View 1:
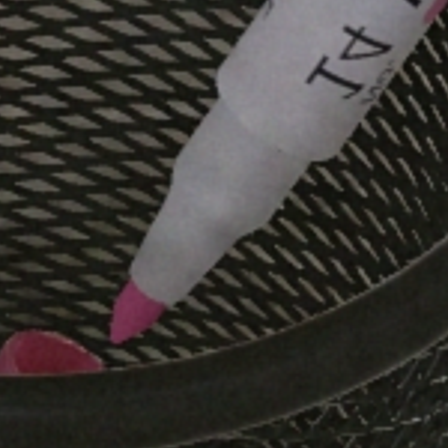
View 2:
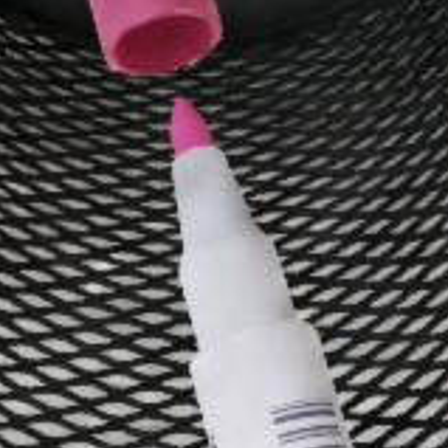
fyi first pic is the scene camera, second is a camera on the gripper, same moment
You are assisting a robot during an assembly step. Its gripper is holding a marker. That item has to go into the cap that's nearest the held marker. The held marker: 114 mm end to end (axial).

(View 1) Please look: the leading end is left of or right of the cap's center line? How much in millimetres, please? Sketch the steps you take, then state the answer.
Leading end at (114, 340), cap at (65, 377)
Gap along the axis ≈ 4.9 mm
Pushed straight in, it lands at (83, 384)
Its miss has a component of 17.8 px right
Scale that way ≈ 12.83 px/mm
Offset = 17.8 / 12.83 = 1.4 mm
Answer: Right, 1.4 mm
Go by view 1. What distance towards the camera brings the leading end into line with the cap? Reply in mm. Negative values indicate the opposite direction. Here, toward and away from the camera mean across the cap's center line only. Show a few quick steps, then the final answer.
View 1: leading end at (114, 340), cap at (65, 377)
View 2: leading end at (179, 98), cap at (164, 44)
Let g be the gap along the axis, d the offset away from view 1's camera, and s the offset to the right in view 1
s ≈ 1.4 mm
In view 1 it looks 4.6 mm out along the axis: 0.85 g + 0.52 d = 4.6
In view 2 it looks 0.0 mm across the axis (right is positive): 0.89 d - 0.46 s = 0.0
Solving: g = 5.0 mm, d = 0.7 mm
Answer: 0.7
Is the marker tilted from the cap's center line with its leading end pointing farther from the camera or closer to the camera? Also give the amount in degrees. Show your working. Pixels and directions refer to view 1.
If it were straight, the marker would be seen about 59° from end-on
It's seen about 60° from end-on
Its back end leans 60 - 59 = 1° farther from the camera, so its leading end points closer to the camera
Answer: Closer, 1°
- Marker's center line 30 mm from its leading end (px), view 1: (318, 54)
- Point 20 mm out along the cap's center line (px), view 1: (196, 193)
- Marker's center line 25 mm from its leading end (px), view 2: (255, 358)
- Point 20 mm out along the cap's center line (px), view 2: (221, 243)
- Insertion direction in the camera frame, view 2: [-0.29, -0.85, 0.44]
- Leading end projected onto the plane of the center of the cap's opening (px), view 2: (166, 52)
